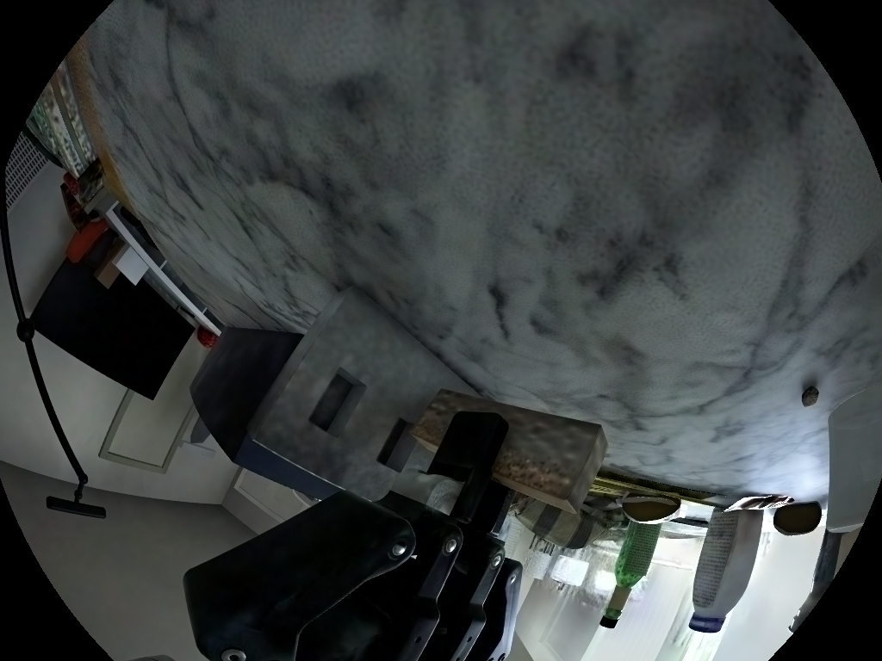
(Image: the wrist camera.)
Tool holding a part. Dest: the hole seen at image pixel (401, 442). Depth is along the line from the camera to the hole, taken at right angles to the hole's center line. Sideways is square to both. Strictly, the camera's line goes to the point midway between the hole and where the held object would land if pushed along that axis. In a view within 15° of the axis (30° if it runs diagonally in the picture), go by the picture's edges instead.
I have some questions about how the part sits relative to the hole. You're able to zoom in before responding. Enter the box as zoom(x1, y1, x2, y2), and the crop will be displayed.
zoom(320, 220, 690, 590)
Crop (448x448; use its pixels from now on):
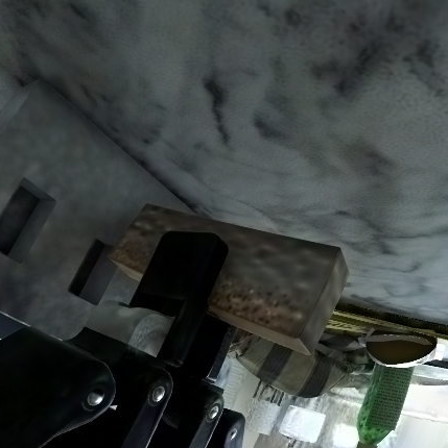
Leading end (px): (137, 239)
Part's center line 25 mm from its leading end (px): (185, 257)
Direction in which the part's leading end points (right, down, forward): [-0.62, -0.03, 0.78]
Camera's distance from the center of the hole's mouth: 15.0 cm
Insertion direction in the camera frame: [-0.64, 0.10, 0.76]
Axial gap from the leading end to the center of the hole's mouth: 11.6 mm
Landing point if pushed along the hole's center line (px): (118, 236)
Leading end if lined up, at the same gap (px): (115, 275)
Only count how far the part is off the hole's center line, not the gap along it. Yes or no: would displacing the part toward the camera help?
Yes
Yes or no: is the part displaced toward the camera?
No
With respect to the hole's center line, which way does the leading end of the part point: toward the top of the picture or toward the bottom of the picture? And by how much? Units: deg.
Up, 7.2°
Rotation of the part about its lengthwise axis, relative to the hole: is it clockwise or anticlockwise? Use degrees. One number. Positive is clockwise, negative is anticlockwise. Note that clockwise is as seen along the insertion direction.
7.8
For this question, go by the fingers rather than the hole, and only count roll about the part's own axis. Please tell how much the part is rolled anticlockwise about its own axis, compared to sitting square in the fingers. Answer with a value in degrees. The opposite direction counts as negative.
-3.9
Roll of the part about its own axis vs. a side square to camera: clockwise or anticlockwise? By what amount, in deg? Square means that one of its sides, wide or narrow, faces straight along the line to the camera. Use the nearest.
Clockwise, 19.2°
